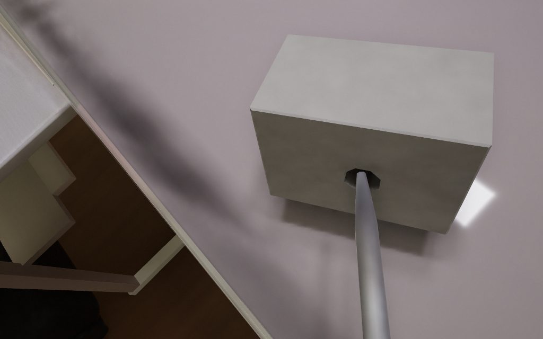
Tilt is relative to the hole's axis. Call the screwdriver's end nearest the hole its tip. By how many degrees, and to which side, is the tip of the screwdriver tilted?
16° to the left

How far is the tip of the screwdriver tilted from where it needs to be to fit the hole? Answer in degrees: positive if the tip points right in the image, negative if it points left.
-16°

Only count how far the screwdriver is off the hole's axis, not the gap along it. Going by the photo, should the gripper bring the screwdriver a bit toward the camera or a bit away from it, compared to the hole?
A bit away from the camera, 9.4 mm.
